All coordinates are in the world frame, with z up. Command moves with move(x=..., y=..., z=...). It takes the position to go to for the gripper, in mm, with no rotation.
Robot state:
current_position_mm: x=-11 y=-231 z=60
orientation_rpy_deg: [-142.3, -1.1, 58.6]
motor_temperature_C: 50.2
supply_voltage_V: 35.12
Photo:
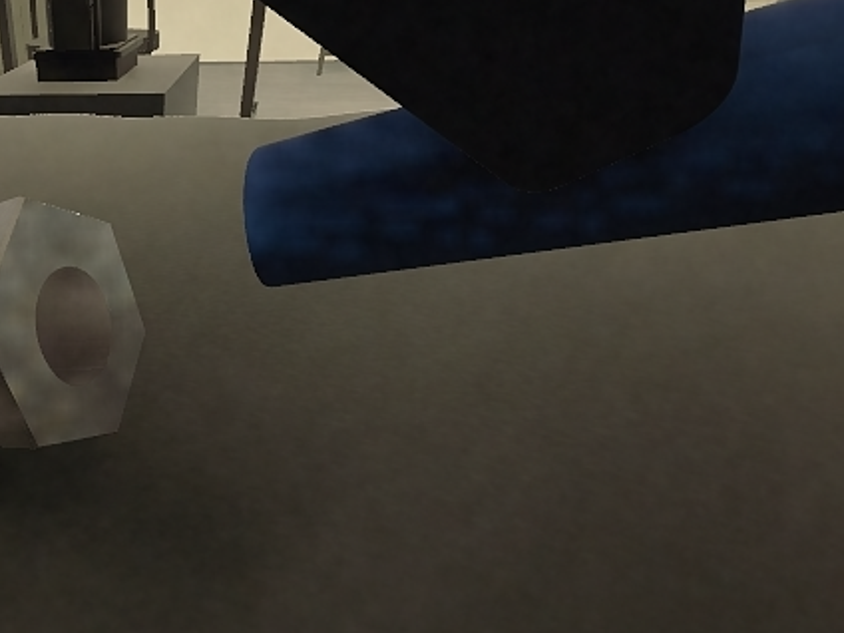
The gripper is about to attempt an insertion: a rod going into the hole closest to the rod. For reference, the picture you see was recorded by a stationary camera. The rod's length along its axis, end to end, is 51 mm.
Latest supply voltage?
35.12 V
